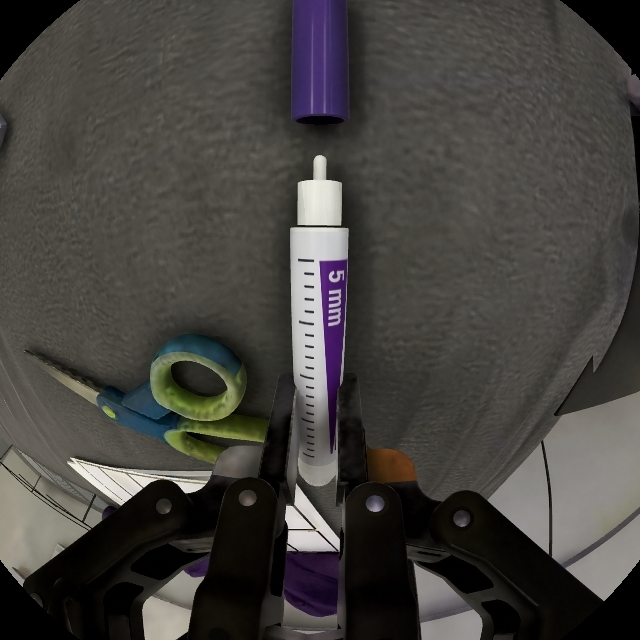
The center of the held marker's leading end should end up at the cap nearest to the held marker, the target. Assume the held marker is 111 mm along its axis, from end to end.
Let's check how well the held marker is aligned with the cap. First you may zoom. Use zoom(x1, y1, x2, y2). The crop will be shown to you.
zoom(250, 70, 470, 290)
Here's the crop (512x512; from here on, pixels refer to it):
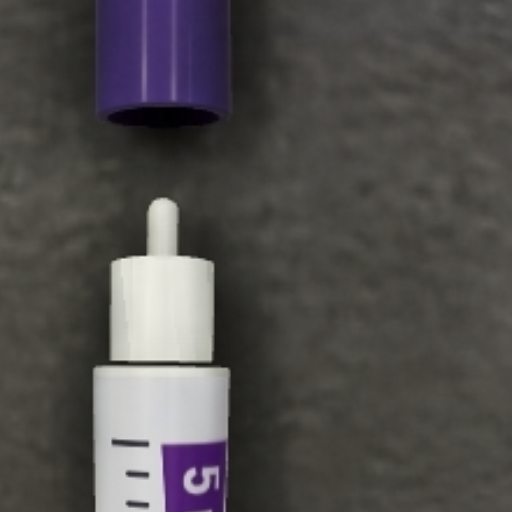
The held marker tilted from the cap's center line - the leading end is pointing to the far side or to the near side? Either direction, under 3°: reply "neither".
far side
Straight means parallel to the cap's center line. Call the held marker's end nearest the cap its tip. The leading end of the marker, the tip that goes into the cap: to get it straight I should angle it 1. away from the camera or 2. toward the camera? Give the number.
2
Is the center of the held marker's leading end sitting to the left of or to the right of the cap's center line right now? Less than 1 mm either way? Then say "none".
none
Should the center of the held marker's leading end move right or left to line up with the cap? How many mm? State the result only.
0.1 mm right
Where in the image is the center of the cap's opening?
(163, 117)
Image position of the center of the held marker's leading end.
(163, 198)
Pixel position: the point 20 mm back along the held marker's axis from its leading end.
(161, 370)
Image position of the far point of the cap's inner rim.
(163, 127)
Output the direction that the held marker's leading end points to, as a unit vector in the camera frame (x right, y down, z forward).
[0.01, -0.94, -0.33]
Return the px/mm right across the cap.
9.0
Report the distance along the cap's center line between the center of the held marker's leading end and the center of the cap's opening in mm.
10.0 mm
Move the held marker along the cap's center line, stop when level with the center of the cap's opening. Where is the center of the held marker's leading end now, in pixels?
(163, 114)
